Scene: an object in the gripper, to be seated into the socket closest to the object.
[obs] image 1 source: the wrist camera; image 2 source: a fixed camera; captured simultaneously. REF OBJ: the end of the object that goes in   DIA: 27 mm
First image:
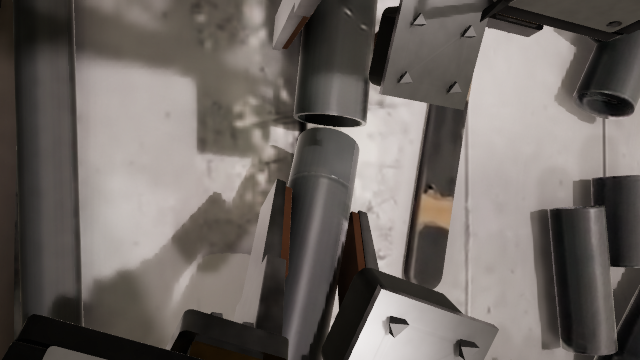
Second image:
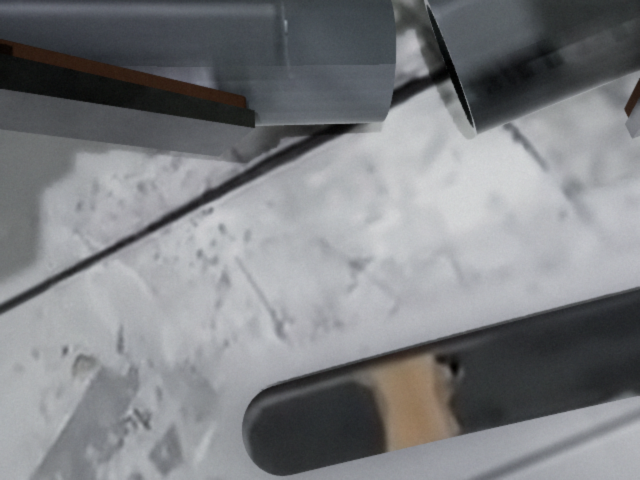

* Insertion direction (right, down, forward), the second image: [0.91, -0.36, -0.21]
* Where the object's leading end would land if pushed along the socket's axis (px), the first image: [331, 115]
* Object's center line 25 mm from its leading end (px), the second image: [265, 58]
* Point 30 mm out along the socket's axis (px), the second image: [329, 119]
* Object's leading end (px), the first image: [328, 146]
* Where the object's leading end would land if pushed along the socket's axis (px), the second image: [441, 32]

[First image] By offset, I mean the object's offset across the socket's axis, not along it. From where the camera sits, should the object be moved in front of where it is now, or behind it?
behind

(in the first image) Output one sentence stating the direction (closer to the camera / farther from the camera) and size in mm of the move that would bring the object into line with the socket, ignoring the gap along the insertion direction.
Move it 10.9 mm farther from the camera.
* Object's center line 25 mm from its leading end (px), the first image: [317, 196]

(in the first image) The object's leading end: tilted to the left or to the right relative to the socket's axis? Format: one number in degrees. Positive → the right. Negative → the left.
6

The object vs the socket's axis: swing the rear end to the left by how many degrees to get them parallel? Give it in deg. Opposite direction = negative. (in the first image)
-6
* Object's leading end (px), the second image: [382, 59]
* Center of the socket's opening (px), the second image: [452, 66]
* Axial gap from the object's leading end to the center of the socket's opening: 13.5 mm
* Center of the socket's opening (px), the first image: [329, 119]
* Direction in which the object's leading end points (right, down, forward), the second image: [0.99, -0.02, 0.12]

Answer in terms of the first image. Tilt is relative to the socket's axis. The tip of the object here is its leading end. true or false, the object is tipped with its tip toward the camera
false
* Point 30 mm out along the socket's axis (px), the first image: [322, 185]

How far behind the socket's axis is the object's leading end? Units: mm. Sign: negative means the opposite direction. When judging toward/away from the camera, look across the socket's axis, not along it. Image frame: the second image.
-8.0

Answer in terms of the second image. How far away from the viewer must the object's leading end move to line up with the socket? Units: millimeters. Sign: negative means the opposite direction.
8.0

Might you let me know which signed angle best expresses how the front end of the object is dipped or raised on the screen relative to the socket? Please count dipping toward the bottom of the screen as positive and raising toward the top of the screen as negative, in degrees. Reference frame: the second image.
+23°
